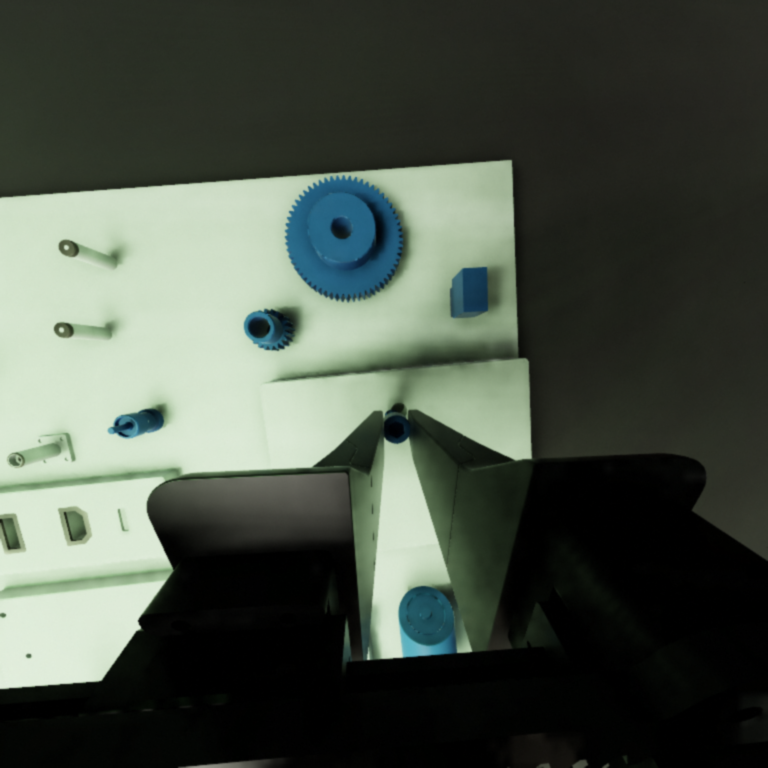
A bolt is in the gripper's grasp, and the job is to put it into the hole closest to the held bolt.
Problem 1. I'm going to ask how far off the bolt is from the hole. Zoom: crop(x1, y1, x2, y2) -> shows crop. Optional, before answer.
crop(330, 380, 430, 480)
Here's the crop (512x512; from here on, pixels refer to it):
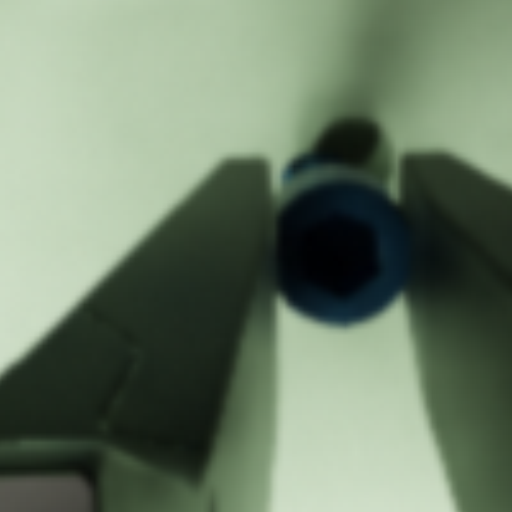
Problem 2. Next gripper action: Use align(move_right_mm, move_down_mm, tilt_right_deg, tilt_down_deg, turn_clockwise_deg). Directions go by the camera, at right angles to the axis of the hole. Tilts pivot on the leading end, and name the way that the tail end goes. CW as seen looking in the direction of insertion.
align(4.2, -2.8, 0, 2, 0)
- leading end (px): (316, 186)
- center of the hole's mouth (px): (354, 158)
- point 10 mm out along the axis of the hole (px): (364, 179)
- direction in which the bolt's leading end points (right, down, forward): [-0.03, -0.07, 1.00]
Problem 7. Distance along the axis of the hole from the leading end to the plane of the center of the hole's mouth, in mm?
Hard to tell when looking along the axis: roughly 0 to 13 mm. A look from the side would settle it.
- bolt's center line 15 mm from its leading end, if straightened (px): (327, 224)
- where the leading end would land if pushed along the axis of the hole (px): (316, 184)
